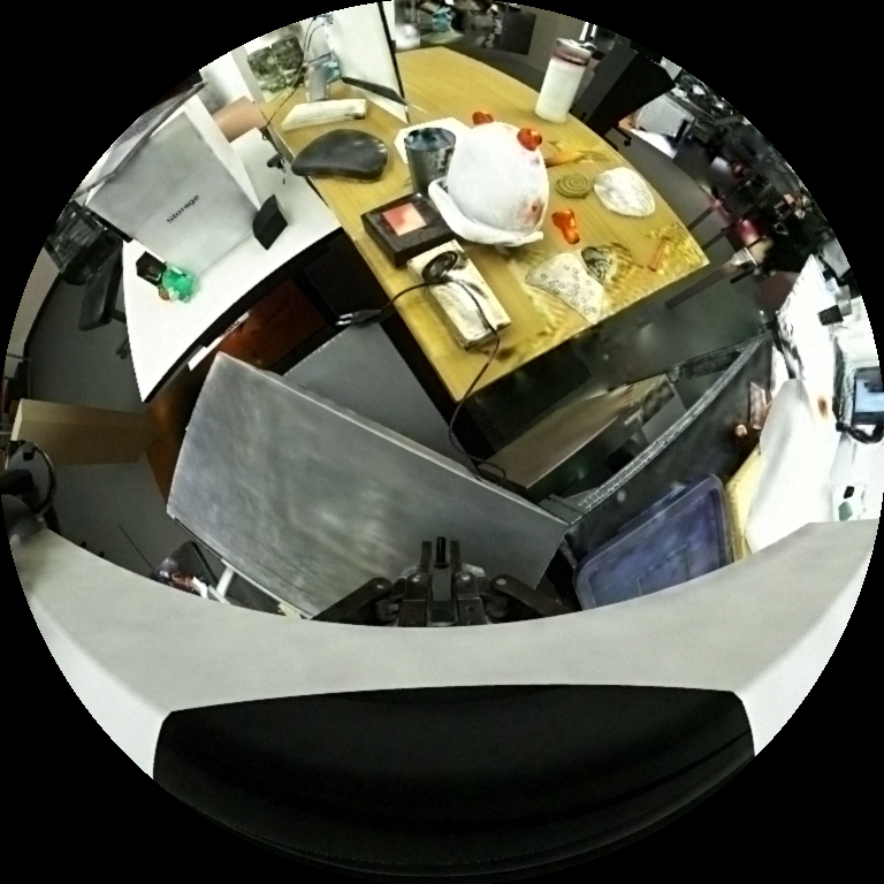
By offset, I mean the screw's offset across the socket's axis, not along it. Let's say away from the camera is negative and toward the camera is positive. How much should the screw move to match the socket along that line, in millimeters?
+2.9 mm
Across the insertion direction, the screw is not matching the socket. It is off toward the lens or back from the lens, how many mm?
Back from the lens, 2.9 mm.
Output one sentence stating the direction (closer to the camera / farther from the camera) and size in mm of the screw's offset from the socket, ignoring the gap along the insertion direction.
The screw is 2.9 mm farther from the camera.
